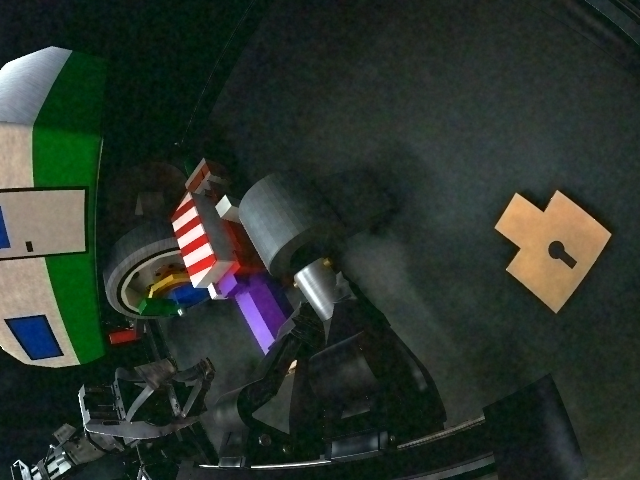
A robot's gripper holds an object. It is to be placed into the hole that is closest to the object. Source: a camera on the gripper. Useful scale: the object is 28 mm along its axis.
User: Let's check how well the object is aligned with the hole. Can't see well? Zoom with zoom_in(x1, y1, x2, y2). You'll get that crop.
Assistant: zoom_in(240, 220, 350, 330)
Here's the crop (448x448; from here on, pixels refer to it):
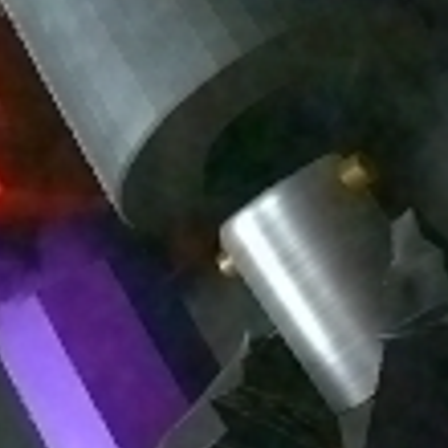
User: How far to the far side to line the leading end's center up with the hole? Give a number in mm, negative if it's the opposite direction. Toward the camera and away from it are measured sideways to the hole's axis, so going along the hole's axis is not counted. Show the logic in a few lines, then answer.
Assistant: Leading end at [277, 191], hole at [279, 129]
Gap along the axis ≈ 6.3 mm
Pushed straight in, it lands at [253, 153]
Its miss has a component of 6.3 px to the far side
Scale that way ≈ 3.06 px/mm
Offset = 6.3 / 3.06 = 2.1 mm
Final answer: -2.1
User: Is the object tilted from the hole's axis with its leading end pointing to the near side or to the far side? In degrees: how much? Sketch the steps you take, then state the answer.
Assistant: If it were straight, the object would be seen about 69° from end-on
It's seen about 84° from end-on
Its back end leans 84 - 69 = 15° to the far side, so its leading end points to the near side
Final answer: Near side, 15°
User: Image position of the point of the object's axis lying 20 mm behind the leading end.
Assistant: [364, 321]
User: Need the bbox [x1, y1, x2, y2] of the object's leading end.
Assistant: [215, 149, 339, 232]
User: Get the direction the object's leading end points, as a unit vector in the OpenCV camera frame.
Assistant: [-0.55, -0.82, 0.16]
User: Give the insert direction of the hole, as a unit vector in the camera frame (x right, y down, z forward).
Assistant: [-0.52, -0.75, 0.41]
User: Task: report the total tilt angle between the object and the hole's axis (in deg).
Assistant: 15°
